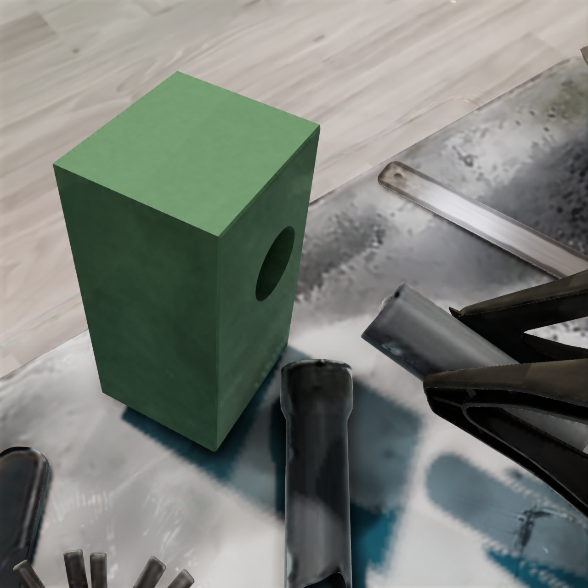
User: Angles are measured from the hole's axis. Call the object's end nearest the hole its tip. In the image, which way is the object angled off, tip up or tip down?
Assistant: Tip up

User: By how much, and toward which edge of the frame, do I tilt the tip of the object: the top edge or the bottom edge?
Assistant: 11.8° toward the bottom edge

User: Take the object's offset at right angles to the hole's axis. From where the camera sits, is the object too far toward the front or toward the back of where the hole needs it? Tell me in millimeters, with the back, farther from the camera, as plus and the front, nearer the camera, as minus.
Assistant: +3.1 mm

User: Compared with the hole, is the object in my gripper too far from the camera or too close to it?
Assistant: It's too far from the camera.

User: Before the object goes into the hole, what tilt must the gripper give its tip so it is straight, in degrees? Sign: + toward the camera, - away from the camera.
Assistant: -6.6°
